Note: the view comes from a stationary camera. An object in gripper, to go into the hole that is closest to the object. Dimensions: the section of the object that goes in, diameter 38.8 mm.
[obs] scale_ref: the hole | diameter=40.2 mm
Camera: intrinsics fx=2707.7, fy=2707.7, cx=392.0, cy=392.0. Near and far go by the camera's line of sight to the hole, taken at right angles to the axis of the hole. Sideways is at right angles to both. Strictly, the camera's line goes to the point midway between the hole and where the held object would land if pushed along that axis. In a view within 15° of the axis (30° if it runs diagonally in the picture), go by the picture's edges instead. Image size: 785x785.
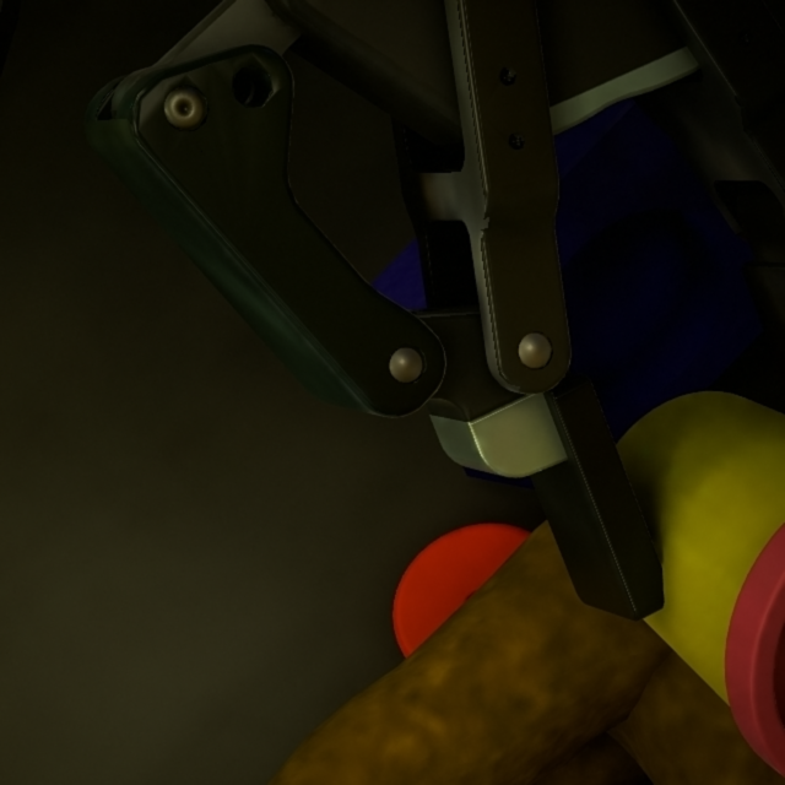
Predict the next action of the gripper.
Swing the object's tail end 4° down in the image and 10° farther from the camera, pivoting on its leading end. Shift the object 18 mm up in the image and 19 mm farther from the camera. Then guide it straight in.
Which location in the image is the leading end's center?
[689, 500]
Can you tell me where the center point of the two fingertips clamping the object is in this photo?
[753, 548]
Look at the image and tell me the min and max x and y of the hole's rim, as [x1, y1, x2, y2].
[536, 208, 725, 411]
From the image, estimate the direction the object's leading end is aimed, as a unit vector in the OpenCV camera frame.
[-0.42, -0.31, 0.85]
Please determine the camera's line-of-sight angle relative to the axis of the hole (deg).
45°
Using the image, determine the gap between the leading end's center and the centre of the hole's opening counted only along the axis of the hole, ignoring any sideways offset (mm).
56 mm
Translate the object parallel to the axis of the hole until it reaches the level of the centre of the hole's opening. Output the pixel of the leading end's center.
[506, 345]
